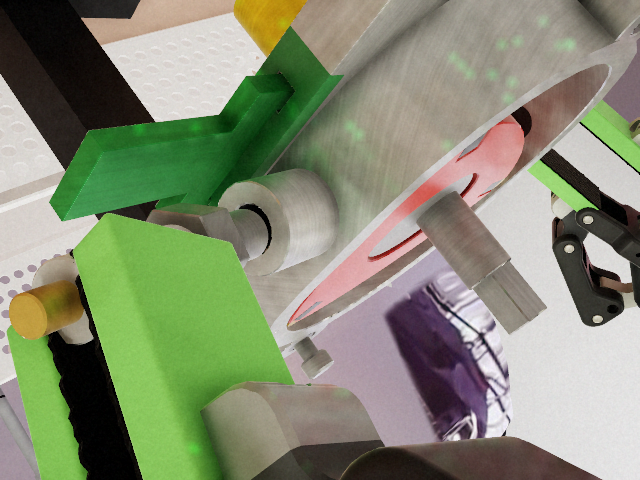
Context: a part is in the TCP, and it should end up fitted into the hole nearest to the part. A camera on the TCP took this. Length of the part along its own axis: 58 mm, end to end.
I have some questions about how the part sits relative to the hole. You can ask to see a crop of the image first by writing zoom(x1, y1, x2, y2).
zoom(200, 150, 350, 300)
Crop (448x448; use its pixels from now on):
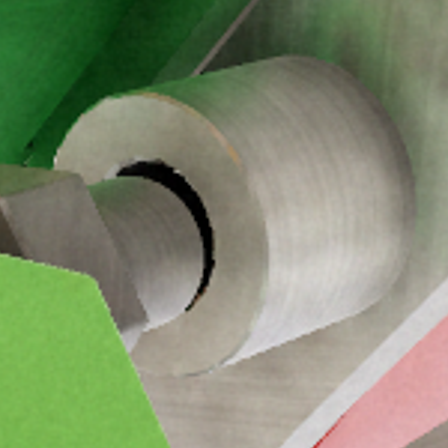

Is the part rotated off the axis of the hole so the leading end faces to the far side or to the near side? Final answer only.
Far side

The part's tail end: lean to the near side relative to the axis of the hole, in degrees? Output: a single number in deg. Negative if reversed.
15

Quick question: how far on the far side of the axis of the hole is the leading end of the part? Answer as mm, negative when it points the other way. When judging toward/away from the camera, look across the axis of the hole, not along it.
-3.6
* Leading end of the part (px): (137, 250)
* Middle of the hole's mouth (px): (152, 236)
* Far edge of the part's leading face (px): (74, 269)
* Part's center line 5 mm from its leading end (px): (100, 264)
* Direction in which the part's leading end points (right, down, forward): [0.37, -0.18, 0.91]
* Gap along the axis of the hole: 5.4 mm
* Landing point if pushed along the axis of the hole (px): (192, 235)
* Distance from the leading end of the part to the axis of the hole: 3.6 mm
